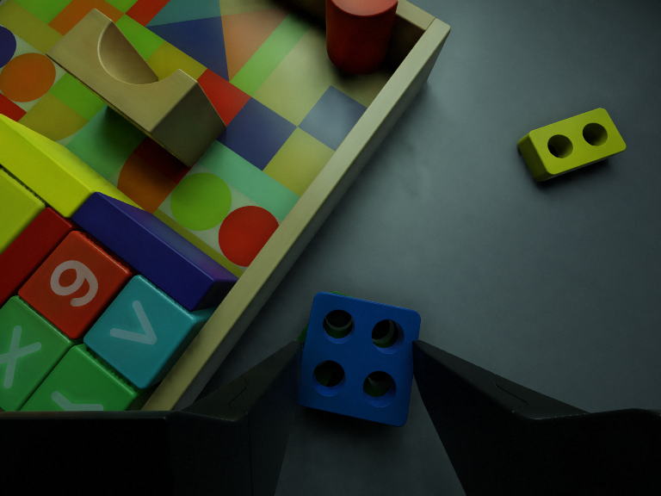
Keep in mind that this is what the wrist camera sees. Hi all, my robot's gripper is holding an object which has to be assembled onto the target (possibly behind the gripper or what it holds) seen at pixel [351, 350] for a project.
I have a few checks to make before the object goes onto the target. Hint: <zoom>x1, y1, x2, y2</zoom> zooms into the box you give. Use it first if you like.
<zoom>240, 210, 450, 420</zoom>
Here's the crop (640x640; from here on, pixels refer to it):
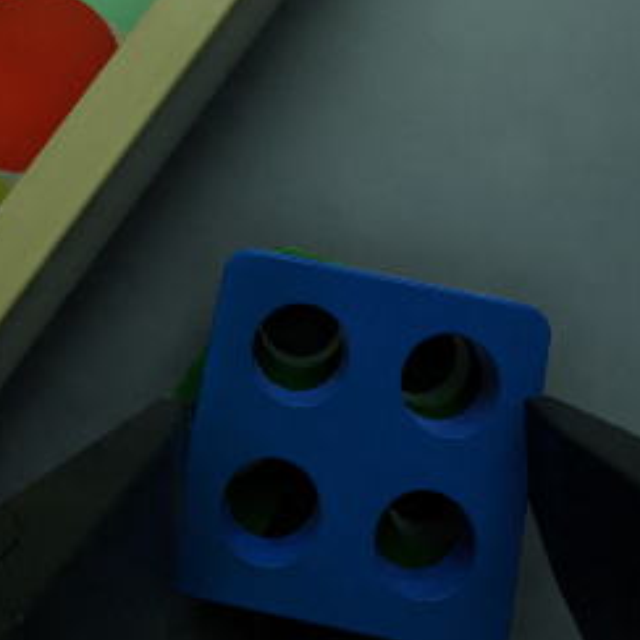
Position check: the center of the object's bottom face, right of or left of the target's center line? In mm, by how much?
right, 2.0 mm
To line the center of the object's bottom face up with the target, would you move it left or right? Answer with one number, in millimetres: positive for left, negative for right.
2.0
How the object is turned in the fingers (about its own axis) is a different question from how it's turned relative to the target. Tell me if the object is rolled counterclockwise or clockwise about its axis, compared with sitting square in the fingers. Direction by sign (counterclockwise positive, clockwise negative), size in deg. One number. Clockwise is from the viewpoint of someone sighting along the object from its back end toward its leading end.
-11.7
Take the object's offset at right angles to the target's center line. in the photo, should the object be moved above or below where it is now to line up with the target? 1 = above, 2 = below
2
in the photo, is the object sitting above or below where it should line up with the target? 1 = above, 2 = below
1
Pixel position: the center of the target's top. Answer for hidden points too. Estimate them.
(338, 428)
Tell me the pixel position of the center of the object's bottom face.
(355, 430)
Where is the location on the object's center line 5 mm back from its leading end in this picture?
(358, 440)
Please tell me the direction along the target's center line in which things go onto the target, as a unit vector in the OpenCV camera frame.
[0.00, 0.15, 0.99]
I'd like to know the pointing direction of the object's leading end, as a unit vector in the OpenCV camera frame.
[0.00, 0.15, 0.99]
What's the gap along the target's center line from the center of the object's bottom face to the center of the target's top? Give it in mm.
Unclear when looking along the axis: roughly 1 to 13 mm. A look from the side would settle it.
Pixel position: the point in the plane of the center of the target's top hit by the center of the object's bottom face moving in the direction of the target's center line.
(352, 423)
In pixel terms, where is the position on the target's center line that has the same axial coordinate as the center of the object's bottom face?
(341, 435)
